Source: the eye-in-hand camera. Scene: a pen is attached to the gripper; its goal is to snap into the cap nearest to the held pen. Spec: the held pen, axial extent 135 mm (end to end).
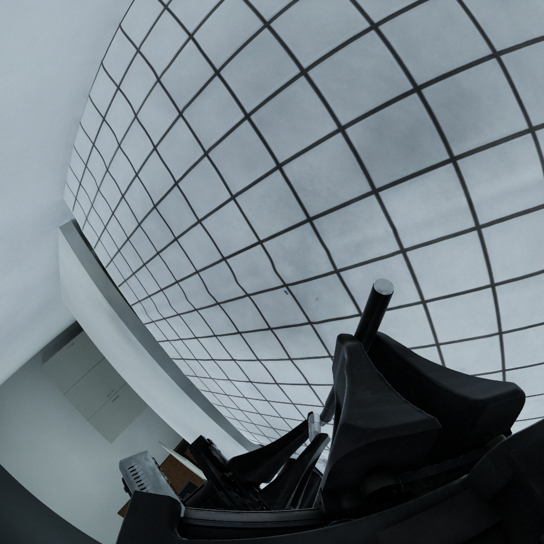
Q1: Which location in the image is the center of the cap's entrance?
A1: (314, 418)
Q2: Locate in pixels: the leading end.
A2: (322, 424)
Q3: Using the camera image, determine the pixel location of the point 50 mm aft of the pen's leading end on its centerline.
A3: (337, 394)
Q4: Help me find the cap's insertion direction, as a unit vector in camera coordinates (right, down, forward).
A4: [0.12, 0.83, 0.54]
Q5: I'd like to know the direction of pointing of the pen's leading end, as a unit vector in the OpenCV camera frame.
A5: [-0.03, 0.78, 0.63]
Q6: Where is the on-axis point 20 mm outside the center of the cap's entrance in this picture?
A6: (314, 405)
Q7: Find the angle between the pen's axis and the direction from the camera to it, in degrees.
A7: 23 deg
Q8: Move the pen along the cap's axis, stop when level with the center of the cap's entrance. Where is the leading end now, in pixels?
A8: (322, 425)
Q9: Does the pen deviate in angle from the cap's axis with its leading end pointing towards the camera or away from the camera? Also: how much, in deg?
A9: Away, 5 deg
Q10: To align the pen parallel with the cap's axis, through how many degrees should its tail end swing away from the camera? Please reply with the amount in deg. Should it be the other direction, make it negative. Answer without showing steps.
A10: +5
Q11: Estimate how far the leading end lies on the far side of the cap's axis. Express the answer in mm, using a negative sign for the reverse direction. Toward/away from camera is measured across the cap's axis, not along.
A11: -6.0
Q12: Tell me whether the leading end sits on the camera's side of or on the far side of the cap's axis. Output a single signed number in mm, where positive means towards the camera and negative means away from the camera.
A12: +6.0
